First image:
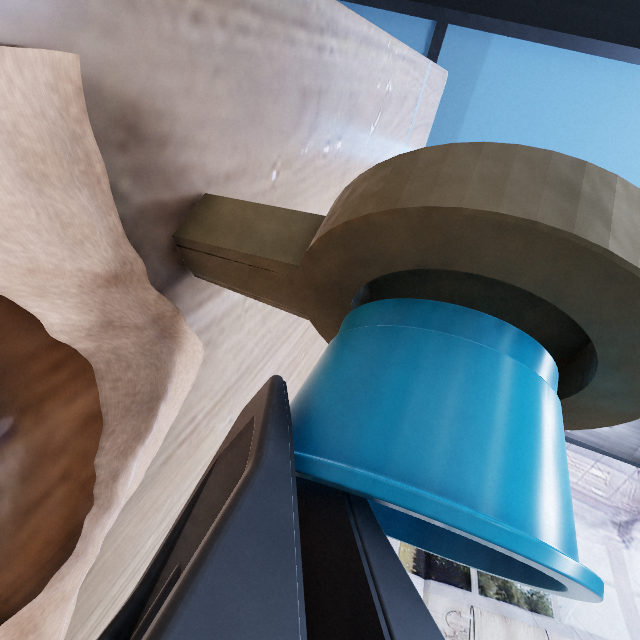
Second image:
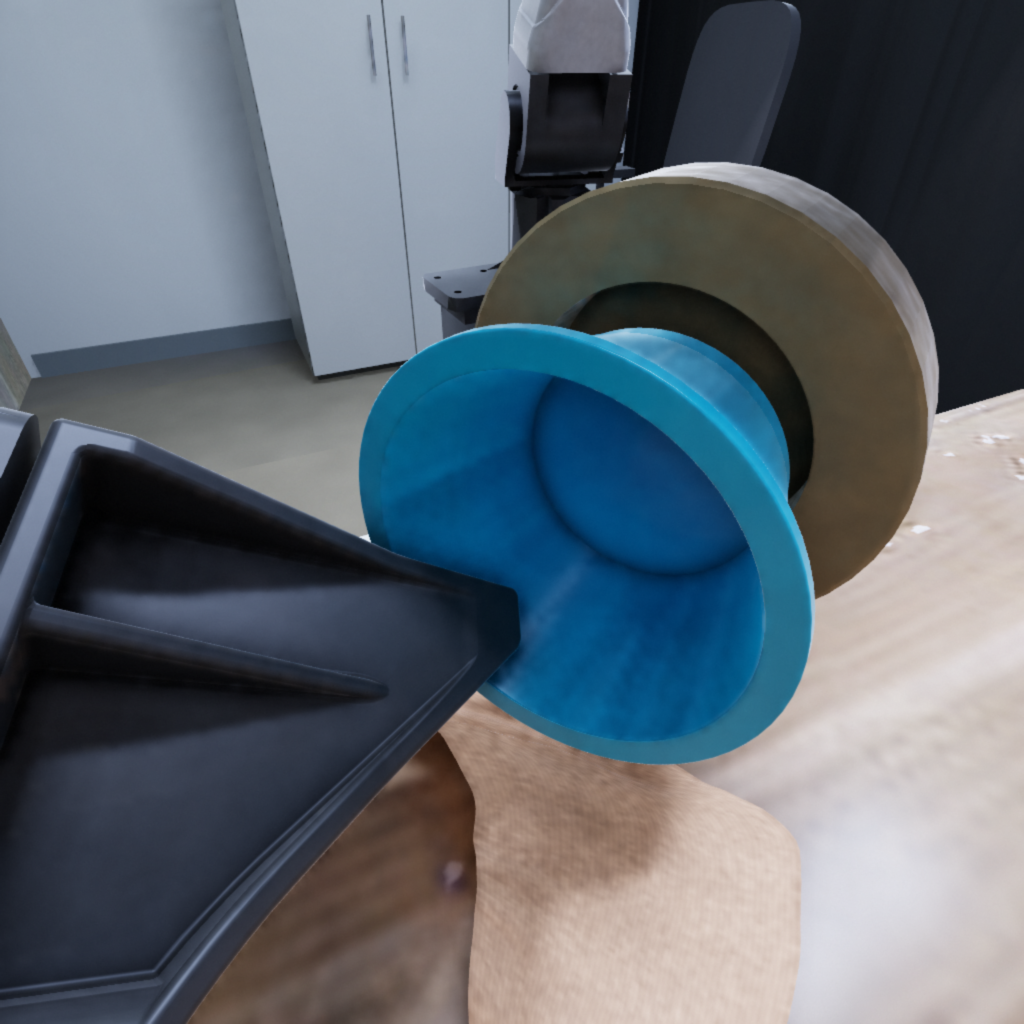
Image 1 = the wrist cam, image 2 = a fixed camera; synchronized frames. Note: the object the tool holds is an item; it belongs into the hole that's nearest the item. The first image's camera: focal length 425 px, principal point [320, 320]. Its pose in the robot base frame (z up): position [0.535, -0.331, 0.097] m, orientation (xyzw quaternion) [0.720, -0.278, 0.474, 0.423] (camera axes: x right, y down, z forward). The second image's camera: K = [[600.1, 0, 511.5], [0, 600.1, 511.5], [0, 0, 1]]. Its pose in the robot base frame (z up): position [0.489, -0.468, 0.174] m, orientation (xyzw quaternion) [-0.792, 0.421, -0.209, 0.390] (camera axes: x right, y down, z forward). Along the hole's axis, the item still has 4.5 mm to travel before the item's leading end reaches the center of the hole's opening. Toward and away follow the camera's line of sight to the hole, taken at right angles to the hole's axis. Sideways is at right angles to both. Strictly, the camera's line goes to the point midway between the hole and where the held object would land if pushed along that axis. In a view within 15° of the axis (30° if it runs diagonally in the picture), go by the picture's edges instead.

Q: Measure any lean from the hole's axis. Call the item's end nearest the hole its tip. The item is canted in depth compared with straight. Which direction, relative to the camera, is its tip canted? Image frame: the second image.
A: Away from the camera
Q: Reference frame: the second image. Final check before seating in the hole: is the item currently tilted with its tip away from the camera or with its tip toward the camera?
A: It is tilted with its tip 3° away from the camera.
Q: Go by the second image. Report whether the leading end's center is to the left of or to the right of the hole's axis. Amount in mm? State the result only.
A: 3 mm right
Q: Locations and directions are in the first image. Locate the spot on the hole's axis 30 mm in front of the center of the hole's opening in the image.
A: [426, 455]
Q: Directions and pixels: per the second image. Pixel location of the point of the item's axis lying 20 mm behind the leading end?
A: [603, 509]
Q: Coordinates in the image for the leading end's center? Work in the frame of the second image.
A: [645, 463]
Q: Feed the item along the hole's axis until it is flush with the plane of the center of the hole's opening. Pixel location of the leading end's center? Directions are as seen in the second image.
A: [654, 453]
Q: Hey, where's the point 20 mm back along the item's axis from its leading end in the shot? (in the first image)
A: [421, 431]
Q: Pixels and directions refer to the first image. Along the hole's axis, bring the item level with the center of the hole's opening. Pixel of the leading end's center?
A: [444, 344]
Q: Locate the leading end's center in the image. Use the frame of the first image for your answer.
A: [439, 359]
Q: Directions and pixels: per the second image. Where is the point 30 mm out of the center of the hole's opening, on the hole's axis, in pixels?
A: [580, 509]
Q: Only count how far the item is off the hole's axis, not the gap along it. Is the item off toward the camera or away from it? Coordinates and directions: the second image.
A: away
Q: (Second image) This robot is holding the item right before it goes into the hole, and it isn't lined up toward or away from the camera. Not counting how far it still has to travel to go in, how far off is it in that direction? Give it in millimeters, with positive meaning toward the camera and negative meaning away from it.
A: -3 mm
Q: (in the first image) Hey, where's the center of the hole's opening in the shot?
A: [459, 347]
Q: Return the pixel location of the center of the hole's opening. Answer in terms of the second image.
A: [650, 436]
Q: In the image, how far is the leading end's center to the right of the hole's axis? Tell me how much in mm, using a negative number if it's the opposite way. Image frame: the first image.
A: -4
